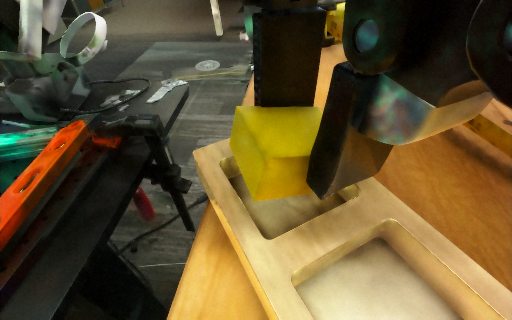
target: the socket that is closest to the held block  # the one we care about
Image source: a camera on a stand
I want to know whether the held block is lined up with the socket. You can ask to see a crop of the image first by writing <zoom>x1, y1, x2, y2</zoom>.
<zoom>110, 40, 390, 320</zoom>
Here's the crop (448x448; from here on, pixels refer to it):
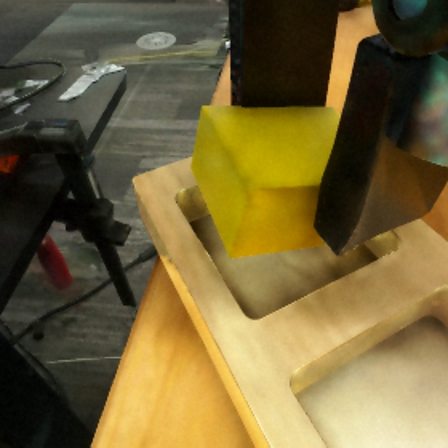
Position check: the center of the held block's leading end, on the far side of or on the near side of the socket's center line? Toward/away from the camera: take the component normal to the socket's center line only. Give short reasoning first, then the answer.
Leading end at (277, 202), socket at (281, 218)
Gap along the axis ≈ 6.9 mm
Pushed straight in, it lands at (277, 223)
Its miss has a component of 5.6 px to the near side
Scale that way ≈ 3.24 px/mm
Offset = 5.6 / 3.24 = 1.7 mm
=> Near side
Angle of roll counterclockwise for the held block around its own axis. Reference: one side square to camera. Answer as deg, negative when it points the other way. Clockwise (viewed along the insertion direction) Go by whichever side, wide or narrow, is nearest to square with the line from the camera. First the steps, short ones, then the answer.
Across its leading end, its midline runs from (206, 208) to (339, 196)
Square to the camera, that would run from (207, 179) to (350, 226)
So it's rolled about 36° counterclockwise
=> 36
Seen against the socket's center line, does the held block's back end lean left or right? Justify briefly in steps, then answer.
Leading end at (277, 202)
10 mm back along its center line: (290, 164)
If it were straight, that would be at (279, 166)
The difference has a component of 11.0 px right
At about 5.04 px/mm, that's 11.0 / 5.04 = 2.2 mm
Its back end leans asin(2.2 / 10) = 13° that way, so its leading end points left
=> Right
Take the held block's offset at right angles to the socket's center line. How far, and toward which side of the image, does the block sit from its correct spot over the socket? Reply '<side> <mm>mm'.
left 0.9mm
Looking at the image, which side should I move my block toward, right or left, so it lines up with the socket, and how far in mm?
Right, 0.9 mm
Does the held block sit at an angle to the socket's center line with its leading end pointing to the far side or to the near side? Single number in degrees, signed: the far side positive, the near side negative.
-8
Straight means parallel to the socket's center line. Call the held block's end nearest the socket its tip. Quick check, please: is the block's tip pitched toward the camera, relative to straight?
Yes
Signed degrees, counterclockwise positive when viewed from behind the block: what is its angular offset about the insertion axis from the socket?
-8
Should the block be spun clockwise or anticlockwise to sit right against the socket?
anticlockwise
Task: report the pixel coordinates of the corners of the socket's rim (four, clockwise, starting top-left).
(171, 196), (302, 146), (407, 244), (249, 325)
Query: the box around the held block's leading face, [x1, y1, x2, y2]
[188, 162, 374, 260]
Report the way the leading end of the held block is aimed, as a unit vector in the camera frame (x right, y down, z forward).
[-0.19, 0.78, 0.60]
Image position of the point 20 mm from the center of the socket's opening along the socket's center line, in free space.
(284, 149)
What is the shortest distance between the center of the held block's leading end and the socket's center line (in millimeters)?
1.9
